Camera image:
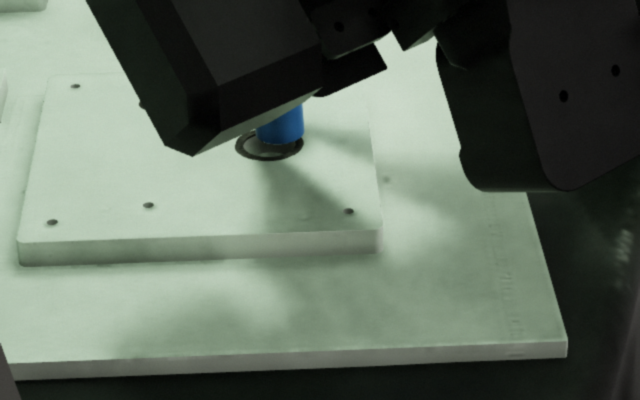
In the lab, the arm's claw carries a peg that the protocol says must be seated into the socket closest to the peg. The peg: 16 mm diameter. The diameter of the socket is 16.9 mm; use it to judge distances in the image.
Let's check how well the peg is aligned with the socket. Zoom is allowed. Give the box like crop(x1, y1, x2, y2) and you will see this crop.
crop(200, 80, 330, 210)
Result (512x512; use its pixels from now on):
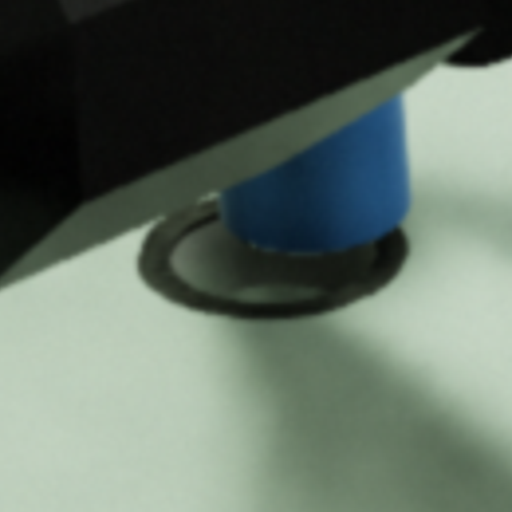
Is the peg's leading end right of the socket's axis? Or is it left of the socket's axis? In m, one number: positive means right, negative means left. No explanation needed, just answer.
+0.0037
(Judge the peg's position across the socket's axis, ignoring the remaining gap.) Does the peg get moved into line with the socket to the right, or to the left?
left
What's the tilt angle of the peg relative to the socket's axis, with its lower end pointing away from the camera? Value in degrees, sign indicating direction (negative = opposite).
-1
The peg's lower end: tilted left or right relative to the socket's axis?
right
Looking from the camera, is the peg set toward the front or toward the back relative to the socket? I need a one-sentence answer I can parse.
It is set toward the back.
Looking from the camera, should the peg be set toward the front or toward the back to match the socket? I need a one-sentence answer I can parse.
It should be set toward the front.
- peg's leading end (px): [316, 211]
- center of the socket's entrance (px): [273, 252]
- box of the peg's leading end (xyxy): [220, 166, 411, 257]
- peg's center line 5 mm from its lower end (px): [311, 158]
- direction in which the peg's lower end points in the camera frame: [0.06, 0.86, 0.50]
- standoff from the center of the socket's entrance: 0.0021 m
